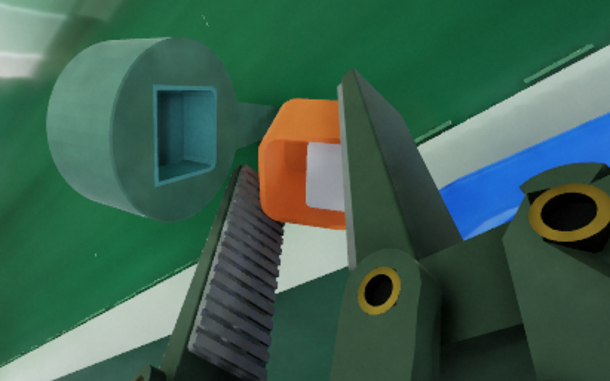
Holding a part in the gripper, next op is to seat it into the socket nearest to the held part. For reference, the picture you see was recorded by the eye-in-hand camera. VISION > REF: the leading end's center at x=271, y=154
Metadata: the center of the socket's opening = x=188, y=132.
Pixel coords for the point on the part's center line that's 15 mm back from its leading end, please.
x=313, y=158
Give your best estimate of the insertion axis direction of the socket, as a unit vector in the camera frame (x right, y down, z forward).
[-0.85, -0.14, 0.51]
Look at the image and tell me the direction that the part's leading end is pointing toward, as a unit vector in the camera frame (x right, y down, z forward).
[-0.96, -0.10, 0.27]
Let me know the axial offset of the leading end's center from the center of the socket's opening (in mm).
36.7
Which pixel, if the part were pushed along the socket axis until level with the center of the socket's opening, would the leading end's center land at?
x=192, y=142
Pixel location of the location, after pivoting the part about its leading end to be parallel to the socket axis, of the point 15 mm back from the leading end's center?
x=310, y=160
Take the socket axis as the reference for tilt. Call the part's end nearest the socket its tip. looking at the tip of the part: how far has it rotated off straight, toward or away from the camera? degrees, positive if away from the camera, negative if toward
-15°
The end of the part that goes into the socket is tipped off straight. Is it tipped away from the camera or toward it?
toward
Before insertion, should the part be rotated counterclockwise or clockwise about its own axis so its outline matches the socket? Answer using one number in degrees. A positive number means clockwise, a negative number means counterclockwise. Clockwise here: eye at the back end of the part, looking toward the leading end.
+19
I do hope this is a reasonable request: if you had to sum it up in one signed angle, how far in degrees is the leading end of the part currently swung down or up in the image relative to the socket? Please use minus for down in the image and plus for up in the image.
-3°
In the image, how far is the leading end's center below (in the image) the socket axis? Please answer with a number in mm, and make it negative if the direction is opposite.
+3.8
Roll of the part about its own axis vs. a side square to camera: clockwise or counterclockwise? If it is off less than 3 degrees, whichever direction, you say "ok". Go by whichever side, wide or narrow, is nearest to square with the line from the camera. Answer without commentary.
Counterclockwise
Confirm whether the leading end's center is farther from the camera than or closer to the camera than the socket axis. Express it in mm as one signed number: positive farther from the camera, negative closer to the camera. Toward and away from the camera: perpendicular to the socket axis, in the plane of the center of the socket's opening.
+3.3
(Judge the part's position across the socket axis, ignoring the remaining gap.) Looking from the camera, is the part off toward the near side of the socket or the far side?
Far side
